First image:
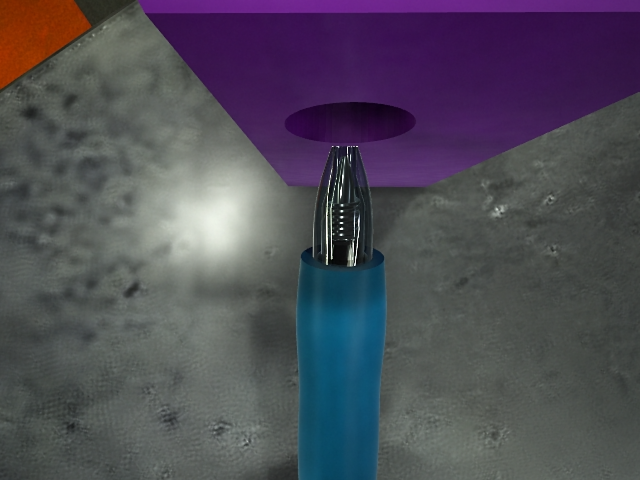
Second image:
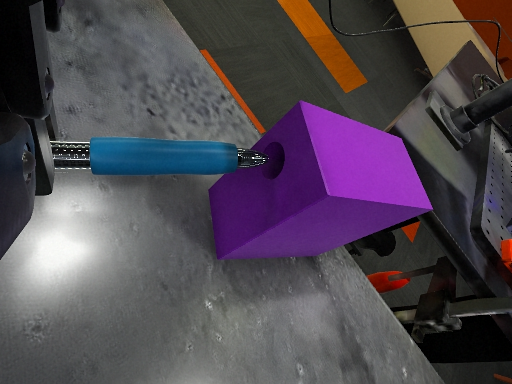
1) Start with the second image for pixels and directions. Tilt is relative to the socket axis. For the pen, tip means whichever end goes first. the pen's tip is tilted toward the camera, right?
yes
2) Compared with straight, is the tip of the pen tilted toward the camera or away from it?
The tip is tilted 12° toward the camera.
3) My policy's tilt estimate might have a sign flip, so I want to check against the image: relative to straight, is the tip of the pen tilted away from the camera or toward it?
The tip is tilted toward the camera.
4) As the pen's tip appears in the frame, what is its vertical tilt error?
Tip tilted up
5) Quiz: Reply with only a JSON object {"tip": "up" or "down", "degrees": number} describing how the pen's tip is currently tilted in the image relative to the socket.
{"tip": "up", "degrees": 10}
